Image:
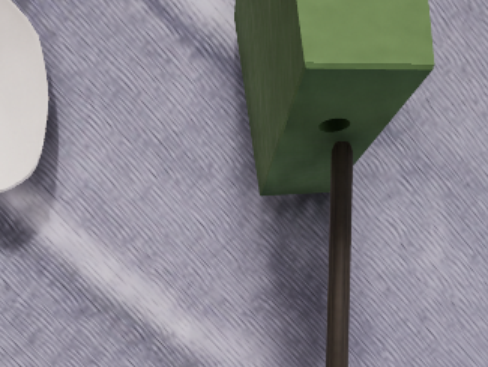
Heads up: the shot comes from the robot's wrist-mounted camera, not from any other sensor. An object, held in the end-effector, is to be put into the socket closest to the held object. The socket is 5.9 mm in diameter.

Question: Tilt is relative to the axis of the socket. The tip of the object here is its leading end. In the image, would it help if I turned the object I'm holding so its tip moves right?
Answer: No
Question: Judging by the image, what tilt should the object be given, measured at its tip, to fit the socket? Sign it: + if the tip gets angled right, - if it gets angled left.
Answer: -9°
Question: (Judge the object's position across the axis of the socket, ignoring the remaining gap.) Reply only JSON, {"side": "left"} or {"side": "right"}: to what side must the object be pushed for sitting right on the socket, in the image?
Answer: {"side": "left"}
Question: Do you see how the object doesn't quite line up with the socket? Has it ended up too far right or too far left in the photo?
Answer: It's ended up too far right.
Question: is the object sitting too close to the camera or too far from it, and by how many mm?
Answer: too far from the camera, 8.1 mm
